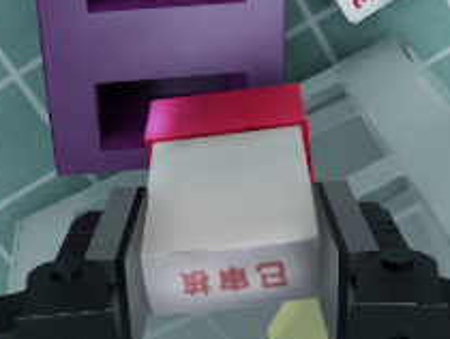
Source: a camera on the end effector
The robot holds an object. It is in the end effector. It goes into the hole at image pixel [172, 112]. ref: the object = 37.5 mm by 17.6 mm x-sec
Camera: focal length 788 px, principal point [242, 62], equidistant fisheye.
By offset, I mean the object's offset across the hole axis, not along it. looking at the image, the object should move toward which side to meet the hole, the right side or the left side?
the left side

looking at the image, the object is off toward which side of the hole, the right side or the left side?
the right side

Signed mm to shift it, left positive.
13.4 mm

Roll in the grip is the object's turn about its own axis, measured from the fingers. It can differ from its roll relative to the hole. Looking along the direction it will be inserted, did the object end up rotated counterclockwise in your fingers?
Yes

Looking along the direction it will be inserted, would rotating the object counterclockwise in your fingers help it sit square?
No

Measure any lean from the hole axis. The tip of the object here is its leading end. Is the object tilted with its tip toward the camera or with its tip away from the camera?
It's tilted 2° with its tip away from the camera.

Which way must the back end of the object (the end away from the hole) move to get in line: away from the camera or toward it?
Away from the camera

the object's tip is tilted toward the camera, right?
no

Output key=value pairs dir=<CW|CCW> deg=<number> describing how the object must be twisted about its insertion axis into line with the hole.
dir=CW deg=7

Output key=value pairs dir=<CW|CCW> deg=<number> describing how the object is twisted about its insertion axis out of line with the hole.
dir=CCW deg=7

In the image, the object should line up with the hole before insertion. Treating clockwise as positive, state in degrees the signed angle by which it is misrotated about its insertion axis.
-7°

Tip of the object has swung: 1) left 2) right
2

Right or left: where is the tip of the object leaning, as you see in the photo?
right

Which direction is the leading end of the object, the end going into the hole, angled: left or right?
right
